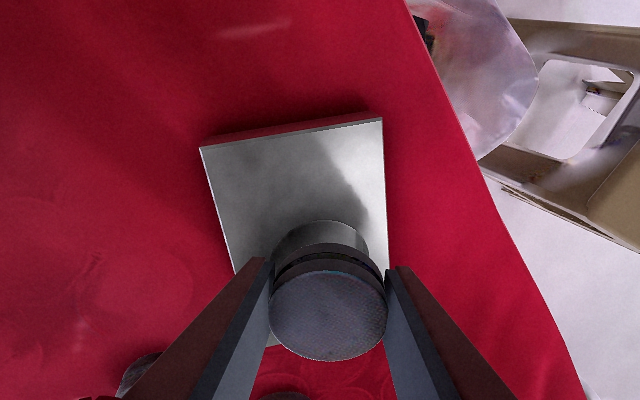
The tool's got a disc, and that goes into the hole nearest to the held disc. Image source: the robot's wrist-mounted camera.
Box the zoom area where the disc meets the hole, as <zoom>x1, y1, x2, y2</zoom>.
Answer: <zoom>230, 180, 410, 360</zoom>
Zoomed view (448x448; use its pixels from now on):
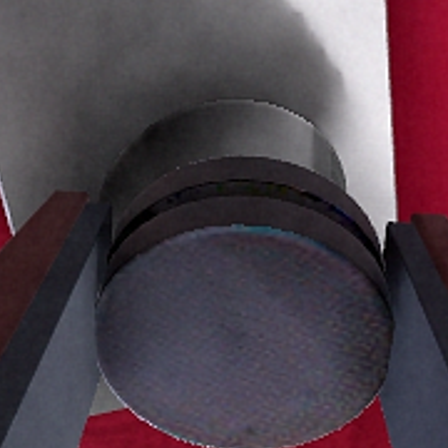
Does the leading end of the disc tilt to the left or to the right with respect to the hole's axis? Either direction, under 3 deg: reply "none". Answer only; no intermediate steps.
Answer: Right
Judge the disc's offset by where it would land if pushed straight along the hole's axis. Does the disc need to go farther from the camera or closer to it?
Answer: Farther from the camera, by 0.7 mm.
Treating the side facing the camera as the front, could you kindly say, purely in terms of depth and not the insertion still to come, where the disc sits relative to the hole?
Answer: In front of it
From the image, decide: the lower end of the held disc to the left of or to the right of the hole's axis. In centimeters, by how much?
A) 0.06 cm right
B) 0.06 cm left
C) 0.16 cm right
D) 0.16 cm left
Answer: A
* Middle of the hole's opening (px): (224, 212)
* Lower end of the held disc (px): (245, 268)
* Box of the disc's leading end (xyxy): [109, 154, 382, 367]
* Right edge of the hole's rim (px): (345, 176)
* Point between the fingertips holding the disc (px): (244, 291)
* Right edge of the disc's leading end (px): (381, 247)
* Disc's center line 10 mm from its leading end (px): (243, 328)
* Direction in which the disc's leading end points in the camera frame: [0.05, -0.44, 0.89]
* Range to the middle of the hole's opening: 11.9 cm
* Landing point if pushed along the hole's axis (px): (227, 207)
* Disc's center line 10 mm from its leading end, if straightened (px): (261, 324)
